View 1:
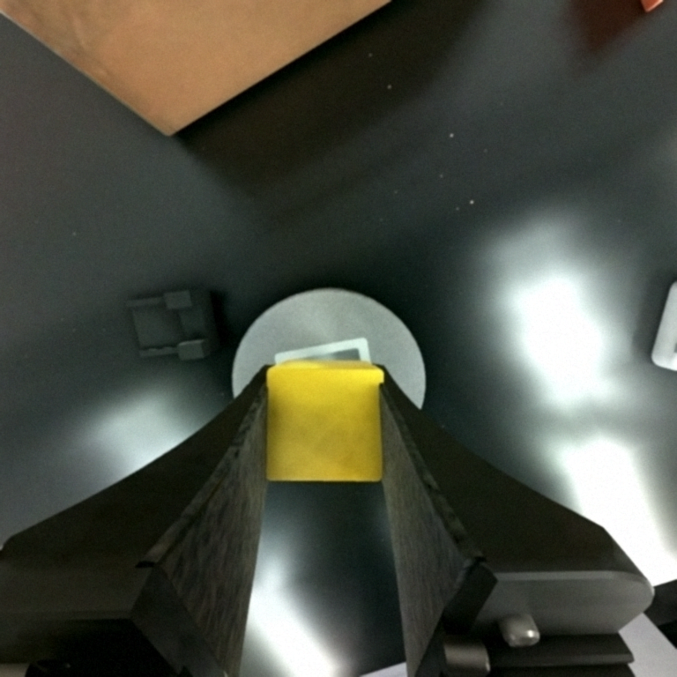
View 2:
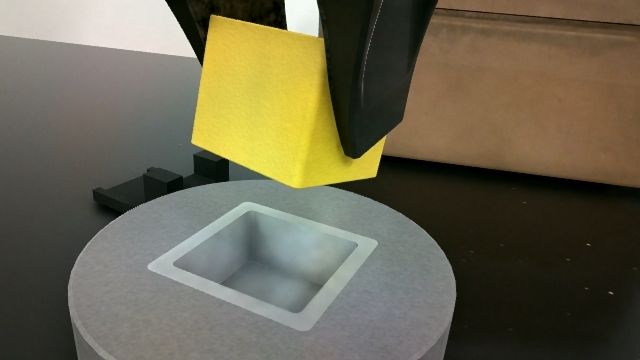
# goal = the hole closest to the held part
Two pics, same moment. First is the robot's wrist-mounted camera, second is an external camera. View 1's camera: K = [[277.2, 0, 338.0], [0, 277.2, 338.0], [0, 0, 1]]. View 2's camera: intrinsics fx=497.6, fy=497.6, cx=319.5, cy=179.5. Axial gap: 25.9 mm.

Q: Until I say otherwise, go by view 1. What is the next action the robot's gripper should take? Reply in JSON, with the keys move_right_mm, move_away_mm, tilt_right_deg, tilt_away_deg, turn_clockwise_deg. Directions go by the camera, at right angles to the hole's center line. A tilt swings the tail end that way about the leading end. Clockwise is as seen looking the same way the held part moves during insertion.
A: {"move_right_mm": 0.1, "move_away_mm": 4.6, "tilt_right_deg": 0, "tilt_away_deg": 12, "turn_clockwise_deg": -12}
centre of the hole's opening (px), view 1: [328, 387]
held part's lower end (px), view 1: [326, 401]
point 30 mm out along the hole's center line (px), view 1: [325, 416]
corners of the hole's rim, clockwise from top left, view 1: [284, 360], [358, 347], [370, 413], [300, 425]
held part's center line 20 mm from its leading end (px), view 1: [325, 414]
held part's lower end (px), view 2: [286, 160]
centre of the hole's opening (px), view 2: [270, 253]
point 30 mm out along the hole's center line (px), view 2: [273, 149]
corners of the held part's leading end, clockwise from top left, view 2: [188, 142], [279, 140], [378, 177], [296, 190]
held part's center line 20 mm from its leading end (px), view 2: [302, 82]
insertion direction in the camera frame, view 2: [-0.06, 0.91, 0.41]
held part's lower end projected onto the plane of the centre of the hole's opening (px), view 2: [282, 247]
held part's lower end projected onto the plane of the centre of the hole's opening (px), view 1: [329, 379]
